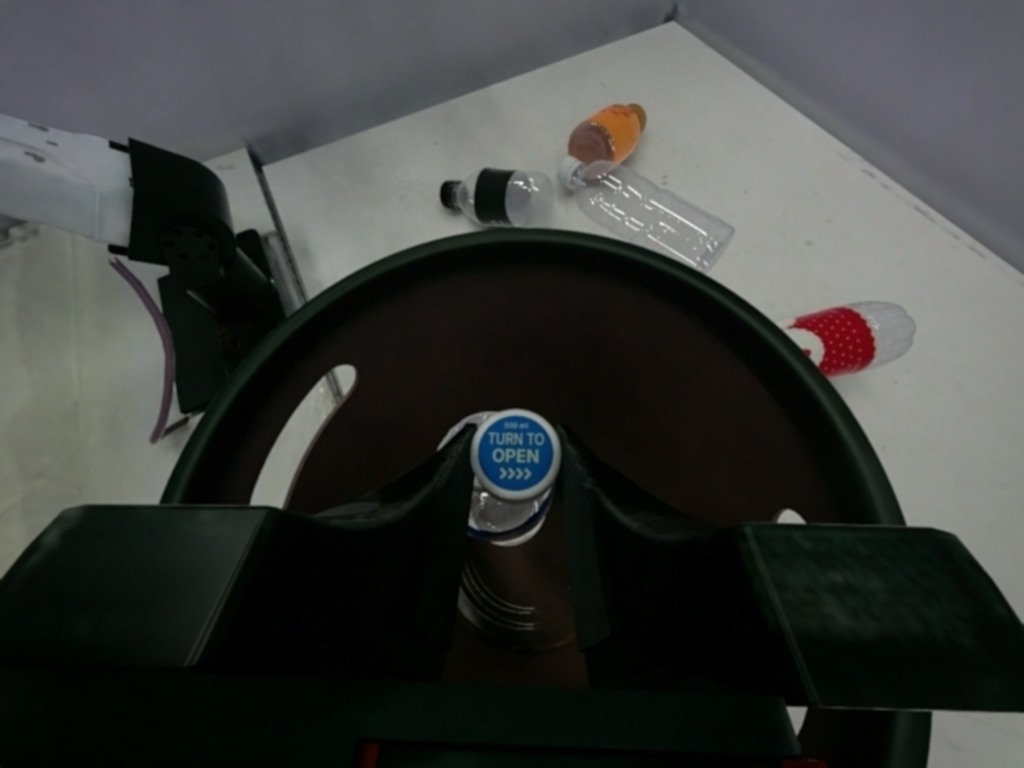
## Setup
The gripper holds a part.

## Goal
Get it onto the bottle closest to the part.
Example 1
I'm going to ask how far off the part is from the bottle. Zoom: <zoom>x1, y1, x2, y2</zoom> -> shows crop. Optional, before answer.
<zoom>350, 350, 590, 590</zoom>
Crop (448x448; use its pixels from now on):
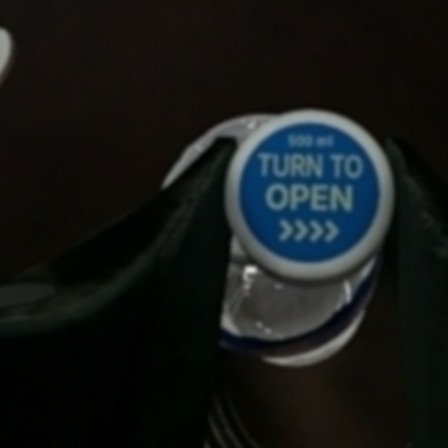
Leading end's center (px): (310, 205)
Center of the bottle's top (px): (246, 177)
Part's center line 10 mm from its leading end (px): (309, 195)
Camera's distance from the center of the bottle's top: 15.1 cm
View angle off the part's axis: 10°
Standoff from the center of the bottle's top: 5 mm
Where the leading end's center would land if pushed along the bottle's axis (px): (311, 210)
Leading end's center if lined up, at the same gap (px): (243, 170)
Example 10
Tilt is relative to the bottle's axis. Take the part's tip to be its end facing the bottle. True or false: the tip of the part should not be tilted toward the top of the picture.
True
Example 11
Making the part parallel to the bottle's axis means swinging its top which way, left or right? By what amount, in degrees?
1° left
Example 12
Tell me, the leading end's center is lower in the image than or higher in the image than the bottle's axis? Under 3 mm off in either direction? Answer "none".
Lower
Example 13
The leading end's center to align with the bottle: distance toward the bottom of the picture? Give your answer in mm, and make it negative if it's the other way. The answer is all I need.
-7
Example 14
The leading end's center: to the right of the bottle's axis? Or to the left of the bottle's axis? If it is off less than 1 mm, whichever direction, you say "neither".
Right
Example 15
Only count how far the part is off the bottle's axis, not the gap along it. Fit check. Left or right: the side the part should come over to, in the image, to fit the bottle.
Left
